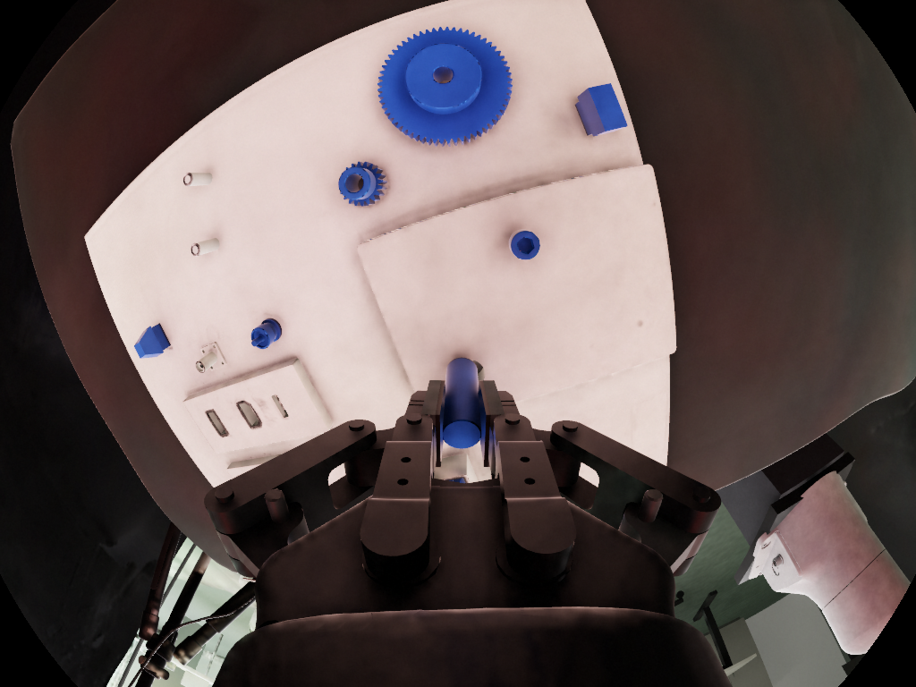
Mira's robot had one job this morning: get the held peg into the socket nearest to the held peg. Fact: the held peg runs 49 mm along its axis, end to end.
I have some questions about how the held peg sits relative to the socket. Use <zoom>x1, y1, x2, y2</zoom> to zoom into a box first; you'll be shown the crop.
<zoom>390, 330, 530, 470</zoom>
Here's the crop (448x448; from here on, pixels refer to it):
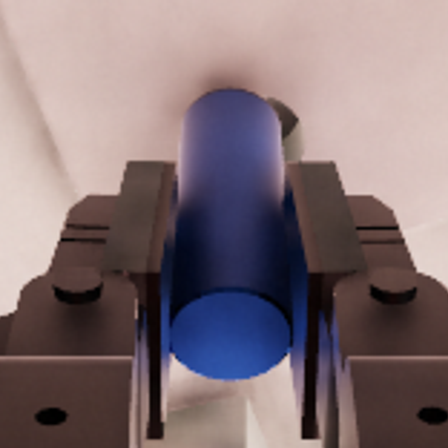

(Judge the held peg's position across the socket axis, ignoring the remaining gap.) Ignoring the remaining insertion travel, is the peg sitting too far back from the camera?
No.

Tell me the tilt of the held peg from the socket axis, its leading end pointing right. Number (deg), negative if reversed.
0

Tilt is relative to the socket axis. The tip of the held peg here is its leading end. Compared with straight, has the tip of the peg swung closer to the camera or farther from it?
closer

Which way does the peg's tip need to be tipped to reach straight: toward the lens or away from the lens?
Away from the lens, by 4°.
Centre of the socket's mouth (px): [253, 142]
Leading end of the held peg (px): [230, 129]
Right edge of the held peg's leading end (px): [280, 129]
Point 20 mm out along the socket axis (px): [254, 206]
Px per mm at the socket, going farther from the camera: 5.4
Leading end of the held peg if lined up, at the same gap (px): [253, 149]
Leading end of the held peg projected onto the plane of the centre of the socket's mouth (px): [230, 123]
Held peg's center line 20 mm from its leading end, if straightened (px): [229, 194]
